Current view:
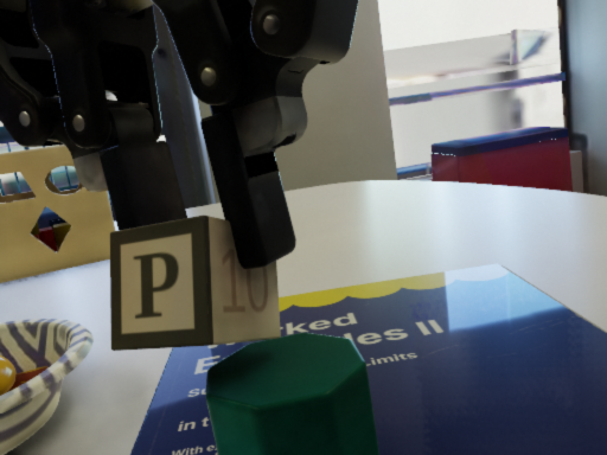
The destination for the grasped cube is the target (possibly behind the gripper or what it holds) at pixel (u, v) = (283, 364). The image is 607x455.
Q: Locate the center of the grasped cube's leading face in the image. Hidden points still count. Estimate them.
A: (200, 344)

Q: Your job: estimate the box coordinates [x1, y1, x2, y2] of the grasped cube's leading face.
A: [109, 338, 281, 350]

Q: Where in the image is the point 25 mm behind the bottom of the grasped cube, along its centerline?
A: (196, 244)

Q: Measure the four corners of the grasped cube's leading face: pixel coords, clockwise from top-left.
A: (109, 350), (193, 343), (281, 338), (209, 345)

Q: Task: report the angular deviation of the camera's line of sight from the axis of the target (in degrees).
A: 65°

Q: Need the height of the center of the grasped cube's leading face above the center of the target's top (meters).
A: 0.008 m

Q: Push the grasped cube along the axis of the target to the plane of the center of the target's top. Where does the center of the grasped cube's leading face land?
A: (205, 372)

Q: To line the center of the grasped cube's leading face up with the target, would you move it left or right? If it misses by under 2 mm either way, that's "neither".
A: Right

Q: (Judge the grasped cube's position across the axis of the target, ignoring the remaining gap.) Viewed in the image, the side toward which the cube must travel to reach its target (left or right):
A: Right

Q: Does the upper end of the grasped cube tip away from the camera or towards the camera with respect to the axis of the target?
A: Away

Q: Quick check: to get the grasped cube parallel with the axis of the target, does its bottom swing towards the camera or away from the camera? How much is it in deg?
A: Away, 21°

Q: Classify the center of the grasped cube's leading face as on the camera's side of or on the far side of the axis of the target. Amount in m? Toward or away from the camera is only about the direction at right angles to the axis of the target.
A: Far side, 0.005 m

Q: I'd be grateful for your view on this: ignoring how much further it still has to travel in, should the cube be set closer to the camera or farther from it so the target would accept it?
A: closer

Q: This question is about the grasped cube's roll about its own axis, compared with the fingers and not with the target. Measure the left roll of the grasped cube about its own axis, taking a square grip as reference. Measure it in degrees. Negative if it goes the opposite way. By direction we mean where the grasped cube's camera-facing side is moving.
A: 0

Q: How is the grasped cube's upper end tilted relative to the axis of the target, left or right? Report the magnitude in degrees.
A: Right, 8°

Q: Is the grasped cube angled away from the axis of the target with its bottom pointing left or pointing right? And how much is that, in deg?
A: Left, 8°
